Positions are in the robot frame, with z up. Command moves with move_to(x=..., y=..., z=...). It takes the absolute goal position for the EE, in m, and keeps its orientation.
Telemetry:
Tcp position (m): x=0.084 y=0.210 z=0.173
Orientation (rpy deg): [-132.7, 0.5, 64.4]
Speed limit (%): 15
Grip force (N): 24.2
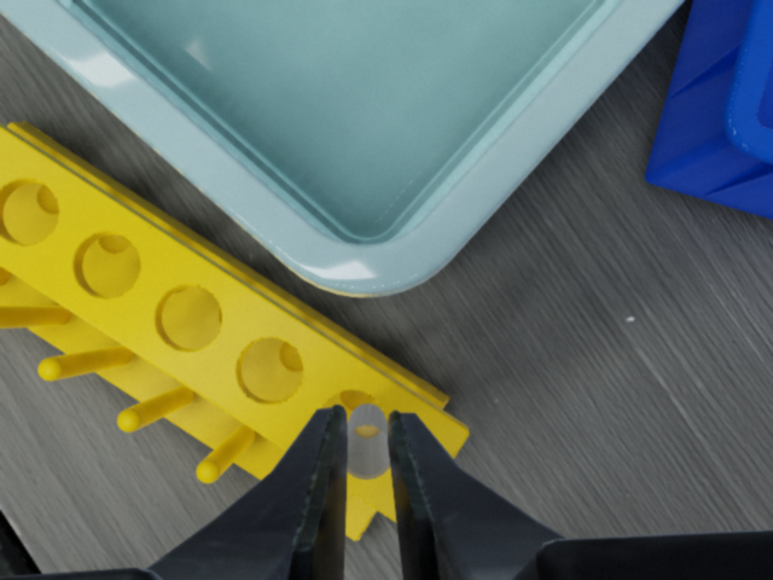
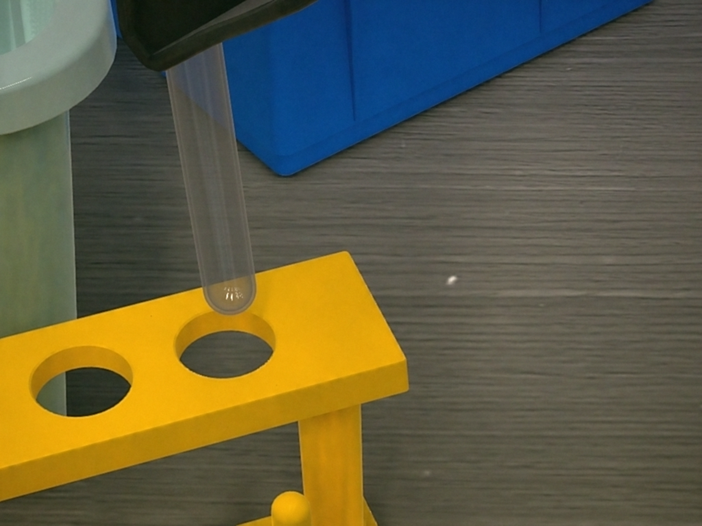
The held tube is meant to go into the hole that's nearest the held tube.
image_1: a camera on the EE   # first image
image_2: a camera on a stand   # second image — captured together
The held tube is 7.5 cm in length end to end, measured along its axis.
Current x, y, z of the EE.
x=0.084 y=0.210 z=0.173
